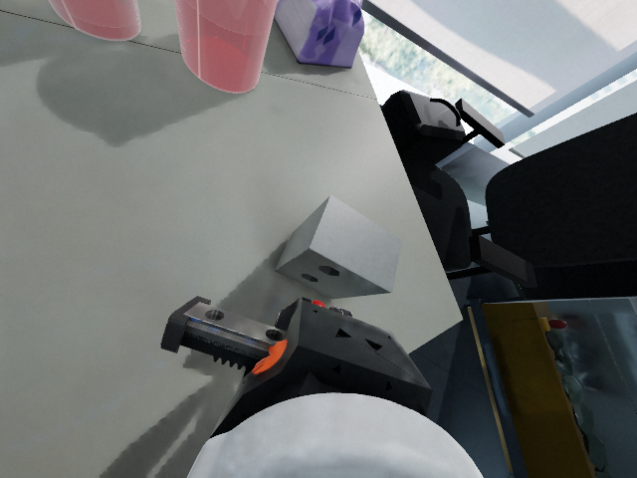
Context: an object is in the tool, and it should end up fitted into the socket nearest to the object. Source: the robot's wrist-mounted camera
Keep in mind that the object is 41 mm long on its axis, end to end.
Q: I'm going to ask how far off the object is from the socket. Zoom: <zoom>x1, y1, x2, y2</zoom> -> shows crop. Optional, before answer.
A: <zoom>280, 230, 380, 330</zoom>
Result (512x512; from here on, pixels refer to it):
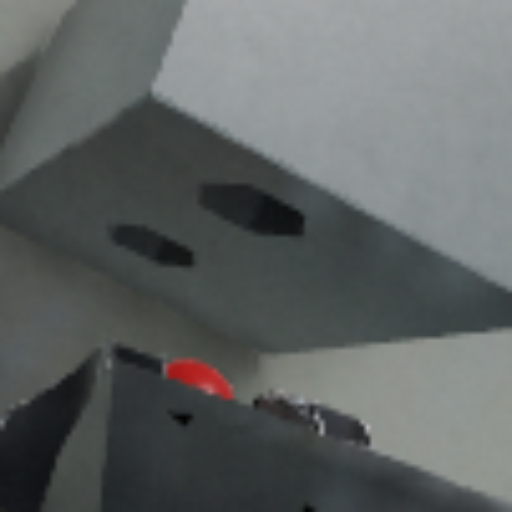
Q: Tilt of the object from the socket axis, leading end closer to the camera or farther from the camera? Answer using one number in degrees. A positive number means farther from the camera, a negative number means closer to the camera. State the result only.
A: 5
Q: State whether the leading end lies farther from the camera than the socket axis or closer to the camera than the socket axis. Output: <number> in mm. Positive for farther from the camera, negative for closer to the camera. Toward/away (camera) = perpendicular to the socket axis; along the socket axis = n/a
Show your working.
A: Leading end at [199, 364], socket at [249, 210]
Gap along the axis ≈ 23.0 mm
Pushed straight in, it lands at [249, 217]
Its miss has a component of 7.0 px farther from the camera
Scale that way ≈ 2.26 px/mm
Offset = 7.0 / 2.26 = 3.1 mm
Answer: 3.1
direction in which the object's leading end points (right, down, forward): [0.27, -0.81, 0.53]
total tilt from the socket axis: 6°
